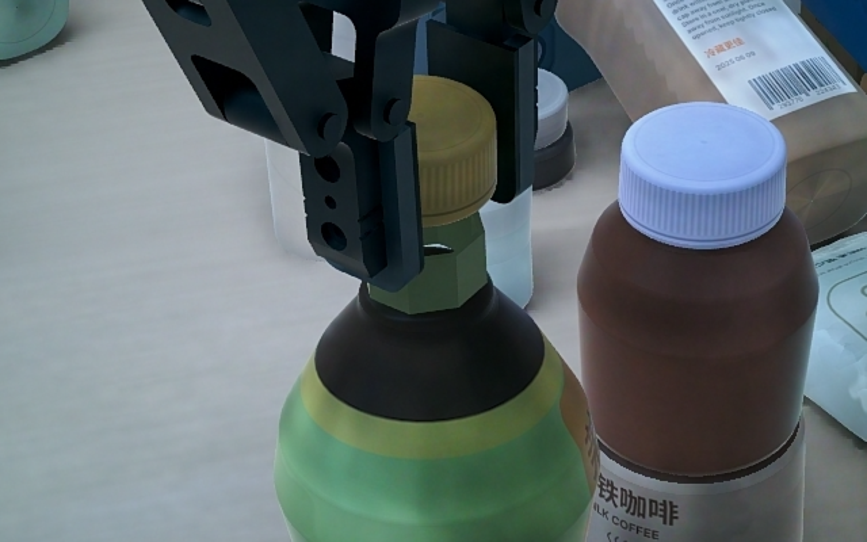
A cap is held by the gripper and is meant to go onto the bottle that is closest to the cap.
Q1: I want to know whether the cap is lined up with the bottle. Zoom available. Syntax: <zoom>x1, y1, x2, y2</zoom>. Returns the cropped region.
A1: <zoom>290, 30, 530, 270</zoom>
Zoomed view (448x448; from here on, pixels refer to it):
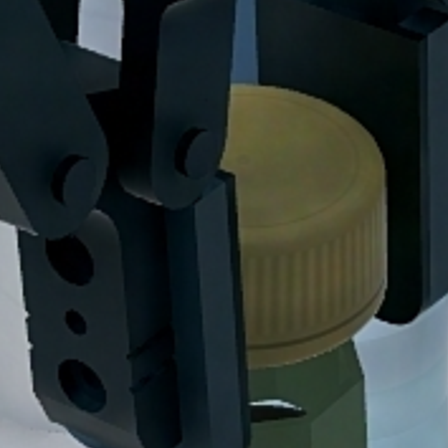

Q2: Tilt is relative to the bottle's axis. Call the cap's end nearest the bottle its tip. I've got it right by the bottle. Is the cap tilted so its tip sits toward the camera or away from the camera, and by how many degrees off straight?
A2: Tip away from the camera, 3°

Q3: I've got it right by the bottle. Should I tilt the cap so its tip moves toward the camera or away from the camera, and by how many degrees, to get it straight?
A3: Tip toward the camera, 3°

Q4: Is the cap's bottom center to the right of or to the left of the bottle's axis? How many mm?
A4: 0 mm

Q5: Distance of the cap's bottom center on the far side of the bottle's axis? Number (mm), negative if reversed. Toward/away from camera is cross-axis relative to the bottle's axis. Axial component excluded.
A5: 0

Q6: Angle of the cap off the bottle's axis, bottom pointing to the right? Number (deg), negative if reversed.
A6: -4

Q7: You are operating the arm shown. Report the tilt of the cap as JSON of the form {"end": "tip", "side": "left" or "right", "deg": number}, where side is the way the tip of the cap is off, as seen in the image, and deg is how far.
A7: {"end": "tip", "side": "left", "deg": 4}
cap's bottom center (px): (240, 283)
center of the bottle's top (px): (247, 365)
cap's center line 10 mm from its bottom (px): (241, 208)
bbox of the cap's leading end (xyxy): [94, 198, 386, 373]
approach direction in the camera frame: [0.05, 0.81, 0.59]
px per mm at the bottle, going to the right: 9.1
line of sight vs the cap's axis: 53 deg
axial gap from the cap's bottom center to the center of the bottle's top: 11 mm
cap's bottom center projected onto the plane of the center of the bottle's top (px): (245, 364)
